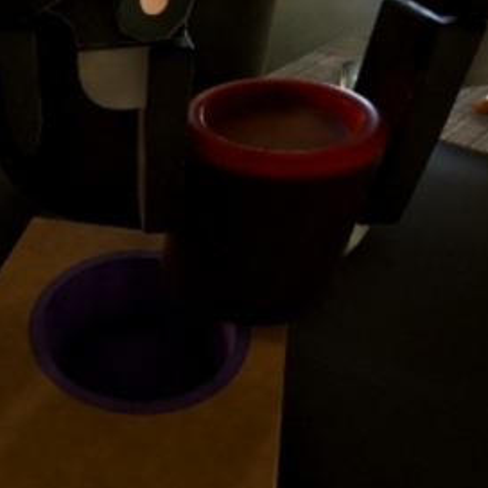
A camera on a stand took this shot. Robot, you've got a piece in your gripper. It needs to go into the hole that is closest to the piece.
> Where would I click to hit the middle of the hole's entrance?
(136,319)
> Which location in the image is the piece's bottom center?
(242,267)
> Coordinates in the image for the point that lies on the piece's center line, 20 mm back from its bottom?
(257,197)
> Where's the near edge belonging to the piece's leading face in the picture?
(241,326)
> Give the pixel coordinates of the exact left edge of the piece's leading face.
(160,260)
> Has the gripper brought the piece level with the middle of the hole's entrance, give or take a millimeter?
yes
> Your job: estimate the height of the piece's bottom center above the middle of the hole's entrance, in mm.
0.4
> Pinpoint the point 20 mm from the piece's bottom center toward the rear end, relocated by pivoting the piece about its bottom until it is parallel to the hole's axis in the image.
(256,197)
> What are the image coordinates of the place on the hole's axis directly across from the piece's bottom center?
(136,318)
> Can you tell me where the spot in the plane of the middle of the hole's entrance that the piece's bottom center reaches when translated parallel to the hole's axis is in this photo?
(242,269)
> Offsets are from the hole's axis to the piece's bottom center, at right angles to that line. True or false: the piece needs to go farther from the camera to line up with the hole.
False
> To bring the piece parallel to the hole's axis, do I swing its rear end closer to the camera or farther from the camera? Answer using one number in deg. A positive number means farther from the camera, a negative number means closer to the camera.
0
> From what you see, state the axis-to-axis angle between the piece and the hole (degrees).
1
